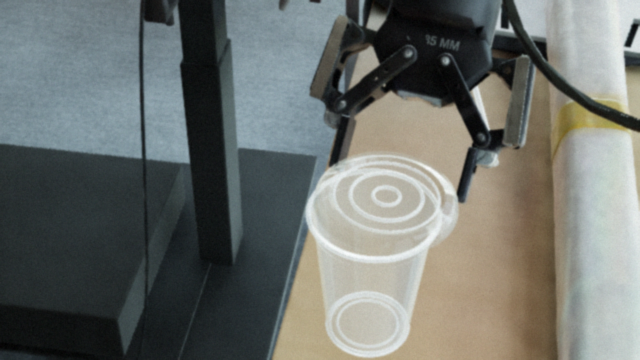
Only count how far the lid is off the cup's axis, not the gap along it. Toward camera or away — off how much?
8.0 mm toward the camera.
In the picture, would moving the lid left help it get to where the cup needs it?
Yes
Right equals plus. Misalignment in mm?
7.7 mm
